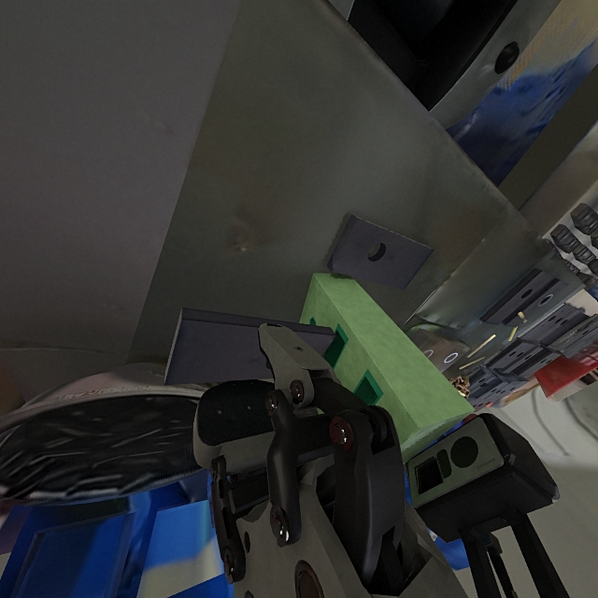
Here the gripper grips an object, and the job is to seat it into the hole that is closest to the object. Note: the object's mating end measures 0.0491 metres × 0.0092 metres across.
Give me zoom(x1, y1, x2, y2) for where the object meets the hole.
zoom(140, 220, 400, 480)
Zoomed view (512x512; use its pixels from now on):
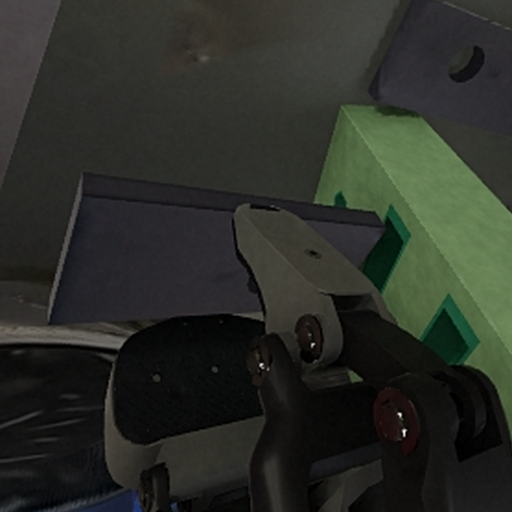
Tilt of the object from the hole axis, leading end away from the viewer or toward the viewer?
Away
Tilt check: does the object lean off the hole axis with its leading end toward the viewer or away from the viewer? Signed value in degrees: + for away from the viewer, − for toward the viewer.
15
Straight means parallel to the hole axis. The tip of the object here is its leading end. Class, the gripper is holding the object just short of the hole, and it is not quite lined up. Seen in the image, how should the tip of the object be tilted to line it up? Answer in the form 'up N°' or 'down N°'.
up 5°
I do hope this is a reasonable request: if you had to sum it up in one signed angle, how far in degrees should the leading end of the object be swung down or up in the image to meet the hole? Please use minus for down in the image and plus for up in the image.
+5°
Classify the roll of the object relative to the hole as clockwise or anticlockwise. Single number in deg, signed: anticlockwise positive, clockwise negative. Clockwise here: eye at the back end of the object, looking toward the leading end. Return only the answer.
0
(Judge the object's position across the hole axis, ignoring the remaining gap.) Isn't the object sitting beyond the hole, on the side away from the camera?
Yes
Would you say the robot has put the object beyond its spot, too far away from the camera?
Yes
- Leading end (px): [351, 261]
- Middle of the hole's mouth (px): [374, 275]
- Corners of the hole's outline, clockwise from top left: [387, 216], [404, 242], [363, 327], [351, 300]
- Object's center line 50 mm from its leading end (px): [240, 261]
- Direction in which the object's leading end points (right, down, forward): [0.82, 0.14, 0.56]
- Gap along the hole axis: 7.9 mm
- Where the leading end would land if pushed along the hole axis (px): [368, 259]
